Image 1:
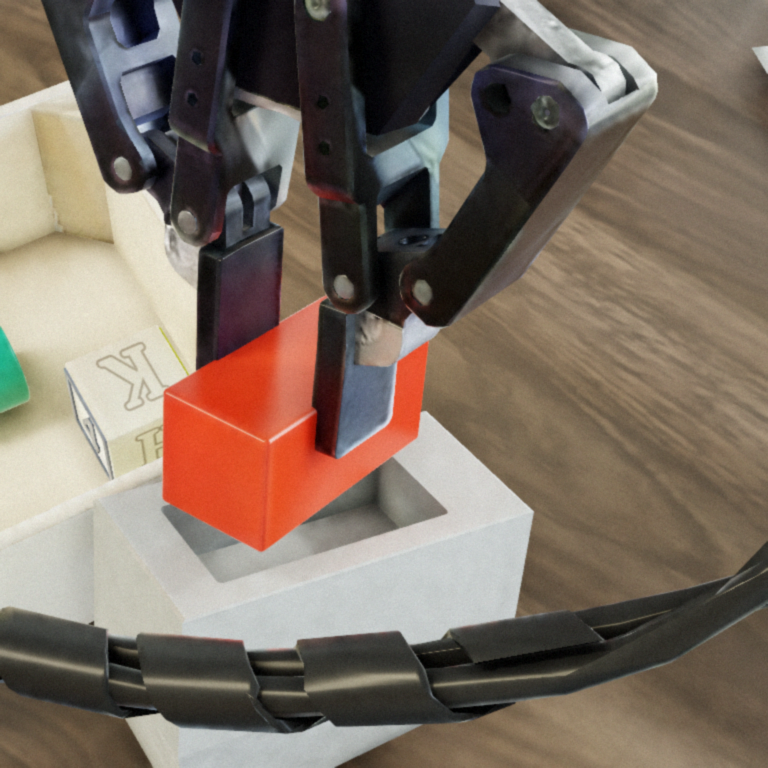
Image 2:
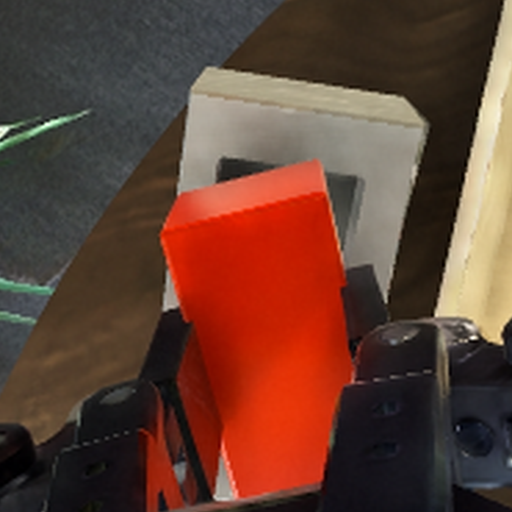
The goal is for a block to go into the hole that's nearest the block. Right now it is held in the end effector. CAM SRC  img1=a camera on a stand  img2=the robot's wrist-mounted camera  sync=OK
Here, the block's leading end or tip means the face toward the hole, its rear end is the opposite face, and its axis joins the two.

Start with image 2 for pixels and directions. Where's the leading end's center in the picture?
[282, 316]
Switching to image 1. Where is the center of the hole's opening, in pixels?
[305, 510]
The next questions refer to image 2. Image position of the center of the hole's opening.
[268, 306]
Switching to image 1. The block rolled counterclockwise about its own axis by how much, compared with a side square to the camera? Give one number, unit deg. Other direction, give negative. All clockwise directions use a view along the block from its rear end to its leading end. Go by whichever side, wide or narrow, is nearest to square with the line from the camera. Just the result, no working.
-36
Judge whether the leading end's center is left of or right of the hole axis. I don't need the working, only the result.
left
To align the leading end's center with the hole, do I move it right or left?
right
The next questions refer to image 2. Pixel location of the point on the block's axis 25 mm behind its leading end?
[279, 363]
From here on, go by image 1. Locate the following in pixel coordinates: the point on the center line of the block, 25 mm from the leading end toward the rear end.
[301, 378]
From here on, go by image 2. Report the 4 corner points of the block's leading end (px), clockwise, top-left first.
[175, 191], [320, 156], [380, 431], [248, 456]
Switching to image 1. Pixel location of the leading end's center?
[294, 469]
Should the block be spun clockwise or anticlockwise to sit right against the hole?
clockwise
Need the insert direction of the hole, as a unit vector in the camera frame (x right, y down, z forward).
[-0.09, 0.84, 0.53]
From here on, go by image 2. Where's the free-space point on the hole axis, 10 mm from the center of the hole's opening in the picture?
[267, 322]
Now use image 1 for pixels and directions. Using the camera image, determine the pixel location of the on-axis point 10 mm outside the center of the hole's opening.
[308, 475]
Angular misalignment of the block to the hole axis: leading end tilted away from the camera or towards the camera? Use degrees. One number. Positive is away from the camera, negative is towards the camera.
1
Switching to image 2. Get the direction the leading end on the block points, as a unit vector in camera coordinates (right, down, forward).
[0.08, -0.36, 0.93]
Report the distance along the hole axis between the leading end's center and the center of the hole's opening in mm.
11 mm
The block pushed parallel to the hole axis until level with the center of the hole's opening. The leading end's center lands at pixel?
[282, 298]
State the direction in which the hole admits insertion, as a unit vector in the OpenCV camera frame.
[0.07, -0.37, 0.93]
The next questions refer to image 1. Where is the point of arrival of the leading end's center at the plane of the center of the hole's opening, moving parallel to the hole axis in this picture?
[292, 506]
